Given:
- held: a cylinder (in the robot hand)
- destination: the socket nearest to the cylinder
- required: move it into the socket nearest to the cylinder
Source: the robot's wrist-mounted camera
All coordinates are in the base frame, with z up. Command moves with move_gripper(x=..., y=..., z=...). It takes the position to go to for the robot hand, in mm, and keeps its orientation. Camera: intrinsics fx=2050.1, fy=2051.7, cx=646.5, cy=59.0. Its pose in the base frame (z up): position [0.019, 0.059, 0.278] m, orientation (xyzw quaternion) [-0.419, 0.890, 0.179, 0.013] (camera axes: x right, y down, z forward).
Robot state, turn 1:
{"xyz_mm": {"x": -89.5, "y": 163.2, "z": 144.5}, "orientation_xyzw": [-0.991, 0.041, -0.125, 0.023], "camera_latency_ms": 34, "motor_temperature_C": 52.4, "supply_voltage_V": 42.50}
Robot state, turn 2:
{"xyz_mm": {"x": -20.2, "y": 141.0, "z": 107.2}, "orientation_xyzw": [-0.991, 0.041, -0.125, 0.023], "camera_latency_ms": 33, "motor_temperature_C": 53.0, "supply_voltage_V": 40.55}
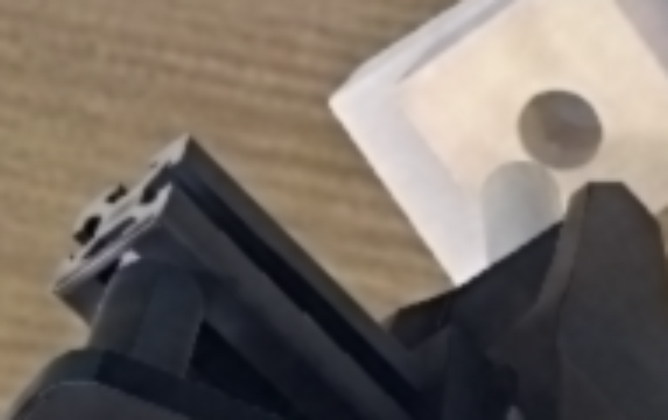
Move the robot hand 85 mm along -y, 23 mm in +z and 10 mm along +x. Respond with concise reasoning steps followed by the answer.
Now at {"x": -20.2, "y": 141.0, "z": 107.2}
Move by {"x": 10.0, "y": -85.0, "z": 23.0}
x: -20.2 + 10.0 = -10.2
y: 141.0 - 85.0 = 56.0
z: 107.2 + 23.0 = 130.2
Answer: move_gripper(x=-10.2, y=56.0, z=130.2)
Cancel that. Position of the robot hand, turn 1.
{"x": -89.5, "y": 163.2, "z": 144.5}
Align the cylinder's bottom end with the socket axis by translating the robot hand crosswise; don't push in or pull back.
move_gripper(x=-19.4, y=139.1, z=107.2)
